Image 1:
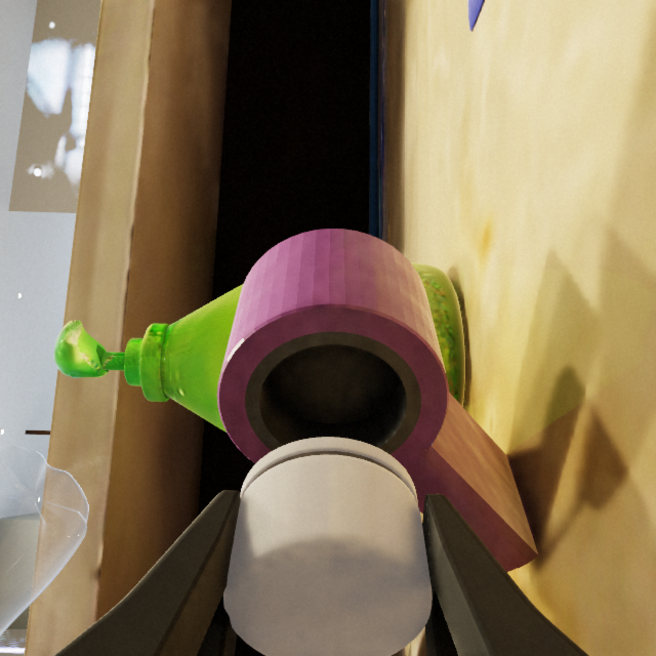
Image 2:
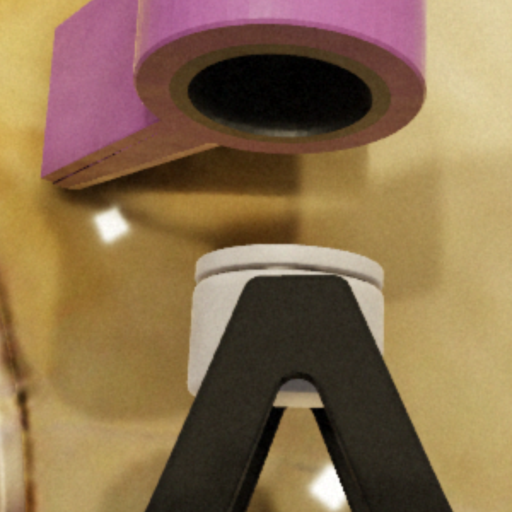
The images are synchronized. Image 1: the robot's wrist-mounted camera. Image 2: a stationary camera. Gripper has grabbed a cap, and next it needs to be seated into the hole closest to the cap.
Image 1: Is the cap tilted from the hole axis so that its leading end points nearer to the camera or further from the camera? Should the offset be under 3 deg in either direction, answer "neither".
neither
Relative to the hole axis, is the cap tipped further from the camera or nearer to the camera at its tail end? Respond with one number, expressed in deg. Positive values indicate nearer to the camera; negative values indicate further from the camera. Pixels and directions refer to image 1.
0
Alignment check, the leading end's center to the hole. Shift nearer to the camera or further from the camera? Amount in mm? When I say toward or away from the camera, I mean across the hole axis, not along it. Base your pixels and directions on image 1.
3 mm further
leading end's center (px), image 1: (328, 502)
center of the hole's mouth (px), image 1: (333, 406)
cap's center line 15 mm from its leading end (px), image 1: (327, 575)
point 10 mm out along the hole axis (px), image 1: (332, 437)
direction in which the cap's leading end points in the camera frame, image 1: [0.01, -0.53, 0.85]
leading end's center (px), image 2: (289, 269)
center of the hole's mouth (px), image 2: (280, 99)
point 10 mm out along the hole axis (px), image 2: (278, 154)
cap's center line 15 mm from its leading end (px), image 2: (286, 359)
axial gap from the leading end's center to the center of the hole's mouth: 30 mm
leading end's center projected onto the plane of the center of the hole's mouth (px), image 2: (296, 98)
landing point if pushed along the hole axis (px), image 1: (329, 396)
